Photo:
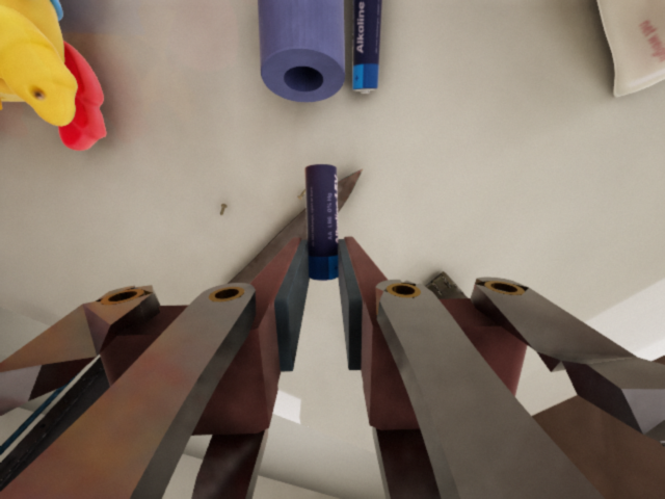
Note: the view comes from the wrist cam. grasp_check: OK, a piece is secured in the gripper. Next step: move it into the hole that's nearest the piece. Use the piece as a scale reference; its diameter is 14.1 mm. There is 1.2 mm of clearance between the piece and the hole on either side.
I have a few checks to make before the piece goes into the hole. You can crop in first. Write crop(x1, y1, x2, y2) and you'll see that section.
crop(190, 50, 470, 330)
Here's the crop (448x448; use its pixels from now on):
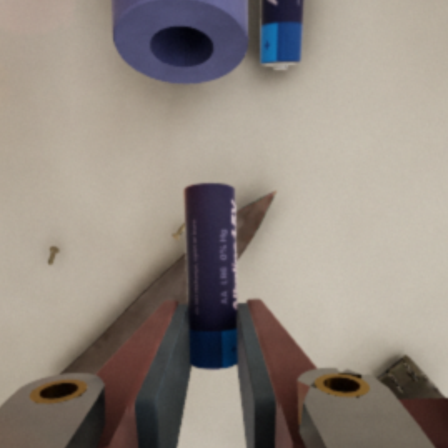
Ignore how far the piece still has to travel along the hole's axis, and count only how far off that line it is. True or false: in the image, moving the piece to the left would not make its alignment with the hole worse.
True
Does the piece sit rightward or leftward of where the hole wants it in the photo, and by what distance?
Rightward, 6.3 mm
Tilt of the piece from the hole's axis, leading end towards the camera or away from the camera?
Towards
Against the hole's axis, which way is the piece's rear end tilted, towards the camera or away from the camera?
Away
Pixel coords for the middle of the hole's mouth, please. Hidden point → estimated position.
(182, 48)
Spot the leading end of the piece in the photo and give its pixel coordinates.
(209, 188)
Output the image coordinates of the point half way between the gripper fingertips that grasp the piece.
(213, 337)
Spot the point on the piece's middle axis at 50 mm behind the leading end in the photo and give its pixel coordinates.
(214, 367)
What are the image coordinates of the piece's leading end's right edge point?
(235, 187)
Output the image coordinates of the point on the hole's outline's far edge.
(183, 67)
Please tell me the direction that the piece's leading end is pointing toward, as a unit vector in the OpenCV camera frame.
[-0.02, -0.99, -0.13]
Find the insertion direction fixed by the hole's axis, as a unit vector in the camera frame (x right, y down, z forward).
[-0.02, -1.00, -0.06]
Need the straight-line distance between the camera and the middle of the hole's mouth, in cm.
12.4 cm
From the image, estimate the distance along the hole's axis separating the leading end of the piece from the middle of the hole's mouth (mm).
35.5 mm
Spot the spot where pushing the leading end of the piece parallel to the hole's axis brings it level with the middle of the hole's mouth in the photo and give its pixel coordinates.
(206, 52)
